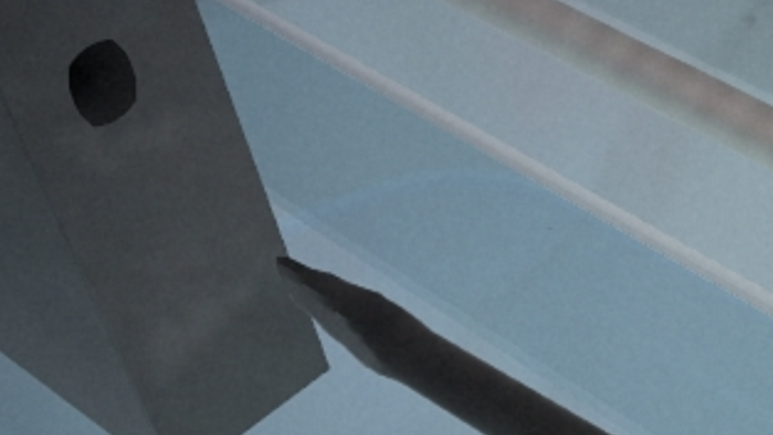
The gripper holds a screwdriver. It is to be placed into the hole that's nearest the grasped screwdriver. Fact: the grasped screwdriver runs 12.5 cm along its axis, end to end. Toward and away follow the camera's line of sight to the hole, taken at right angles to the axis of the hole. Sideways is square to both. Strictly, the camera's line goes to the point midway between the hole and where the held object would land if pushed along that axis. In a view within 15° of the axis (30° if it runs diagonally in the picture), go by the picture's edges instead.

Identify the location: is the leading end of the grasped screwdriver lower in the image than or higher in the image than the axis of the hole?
Lower

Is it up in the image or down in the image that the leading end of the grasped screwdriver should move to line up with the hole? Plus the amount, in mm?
Up, 5.2 mm

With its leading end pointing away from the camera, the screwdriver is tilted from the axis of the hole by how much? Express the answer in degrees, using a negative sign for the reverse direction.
5

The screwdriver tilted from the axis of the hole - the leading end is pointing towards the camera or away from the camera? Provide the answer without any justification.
Away

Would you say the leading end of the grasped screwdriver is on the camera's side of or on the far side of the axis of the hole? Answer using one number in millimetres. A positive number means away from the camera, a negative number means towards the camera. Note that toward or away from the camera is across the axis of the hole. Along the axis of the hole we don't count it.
7.7

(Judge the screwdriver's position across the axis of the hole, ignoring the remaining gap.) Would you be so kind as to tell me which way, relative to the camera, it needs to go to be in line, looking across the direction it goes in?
Toward the camera

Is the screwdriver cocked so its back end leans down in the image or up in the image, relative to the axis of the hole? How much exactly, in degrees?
Up, 1°

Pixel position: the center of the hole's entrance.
(103, 83)

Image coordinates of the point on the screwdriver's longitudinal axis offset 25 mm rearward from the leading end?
(493, 402)

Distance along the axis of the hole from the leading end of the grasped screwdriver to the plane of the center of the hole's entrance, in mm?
19.7 mm

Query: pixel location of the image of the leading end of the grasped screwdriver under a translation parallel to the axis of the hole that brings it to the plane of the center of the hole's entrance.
(134, 182)

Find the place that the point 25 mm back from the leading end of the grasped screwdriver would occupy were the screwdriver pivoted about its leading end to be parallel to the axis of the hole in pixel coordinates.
(507, 418)
